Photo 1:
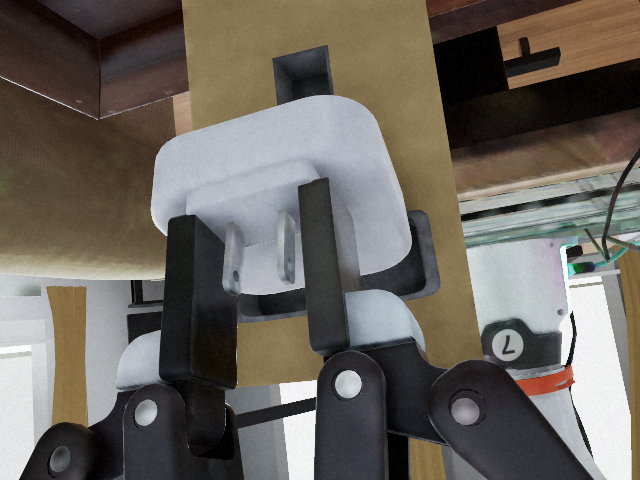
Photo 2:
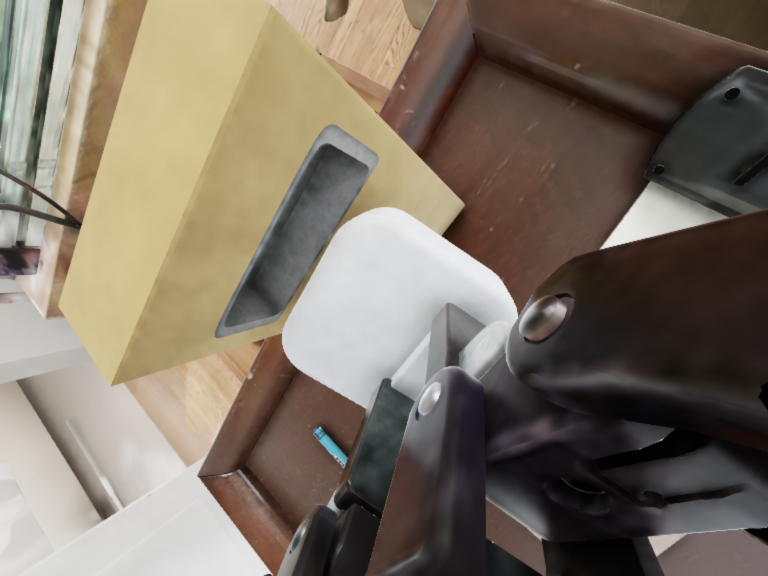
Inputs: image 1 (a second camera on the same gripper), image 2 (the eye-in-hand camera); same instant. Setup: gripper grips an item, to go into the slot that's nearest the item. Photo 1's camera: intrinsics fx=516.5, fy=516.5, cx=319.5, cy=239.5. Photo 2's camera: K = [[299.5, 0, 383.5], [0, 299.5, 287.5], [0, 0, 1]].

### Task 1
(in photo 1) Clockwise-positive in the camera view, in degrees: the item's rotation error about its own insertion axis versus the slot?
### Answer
-2°
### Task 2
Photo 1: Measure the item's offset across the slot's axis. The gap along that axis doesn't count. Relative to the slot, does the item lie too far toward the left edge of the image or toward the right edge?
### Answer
It lies too far toward the right edge.
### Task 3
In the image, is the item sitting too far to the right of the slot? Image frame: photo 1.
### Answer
Yes
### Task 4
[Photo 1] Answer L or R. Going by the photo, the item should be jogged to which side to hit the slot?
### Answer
L
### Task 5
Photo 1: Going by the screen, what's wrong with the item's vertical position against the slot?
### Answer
It's high
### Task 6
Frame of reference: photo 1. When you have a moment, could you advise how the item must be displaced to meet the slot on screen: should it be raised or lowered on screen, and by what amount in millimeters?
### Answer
Lowered, 3.5 mm
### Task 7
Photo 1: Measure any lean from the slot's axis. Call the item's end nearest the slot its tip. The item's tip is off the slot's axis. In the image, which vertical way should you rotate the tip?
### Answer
Up
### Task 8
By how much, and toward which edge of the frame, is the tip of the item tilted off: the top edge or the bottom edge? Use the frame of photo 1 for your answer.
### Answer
19° toward the bottom edge
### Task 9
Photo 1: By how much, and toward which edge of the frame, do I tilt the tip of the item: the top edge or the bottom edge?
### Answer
19° toward the top edge
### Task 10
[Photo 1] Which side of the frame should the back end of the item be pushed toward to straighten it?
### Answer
Right
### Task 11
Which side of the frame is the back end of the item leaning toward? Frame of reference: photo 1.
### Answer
Left
